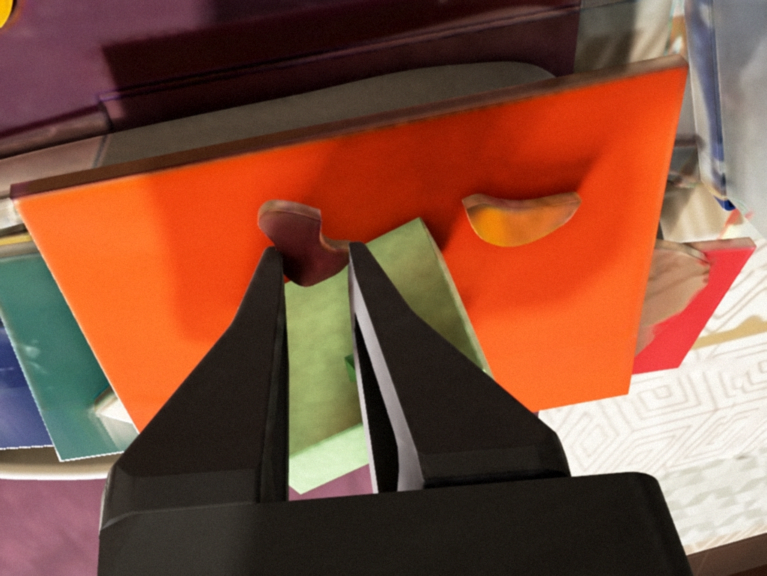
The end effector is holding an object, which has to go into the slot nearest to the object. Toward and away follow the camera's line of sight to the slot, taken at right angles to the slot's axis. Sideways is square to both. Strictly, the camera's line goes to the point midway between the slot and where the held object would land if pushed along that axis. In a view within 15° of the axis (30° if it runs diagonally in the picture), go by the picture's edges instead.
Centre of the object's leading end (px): x=329, y=273
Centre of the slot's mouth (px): x=383, y=352
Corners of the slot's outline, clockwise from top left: x=343, y=357, x=416, y=322, x=425, y=348, x=350, y=383
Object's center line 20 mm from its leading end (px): x=274, y=209
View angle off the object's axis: 54°
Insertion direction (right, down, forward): [0.38, 0.54, 0.75]
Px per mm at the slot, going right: 4.5
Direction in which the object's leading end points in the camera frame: [0.49, 0.60, 0.63]
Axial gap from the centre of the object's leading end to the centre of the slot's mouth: 23.7 mm
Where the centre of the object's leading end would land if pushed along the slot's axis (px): x=373, y=330

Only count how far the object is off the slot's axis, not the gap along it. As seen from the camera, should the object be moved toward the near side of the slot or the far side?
near

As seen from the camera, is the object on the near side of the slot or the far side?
far

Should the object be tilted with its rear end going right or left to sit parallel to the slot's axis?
Right

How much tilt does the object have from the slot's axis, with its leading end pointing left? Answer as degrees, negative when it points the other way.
-3

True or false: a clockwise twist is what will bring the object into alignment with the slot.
False

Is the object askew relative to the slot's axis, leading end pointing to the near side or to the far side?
Near side

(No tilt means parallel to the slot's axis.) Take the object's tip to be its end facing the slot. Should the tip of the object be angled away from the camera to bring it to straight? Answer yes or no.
yes
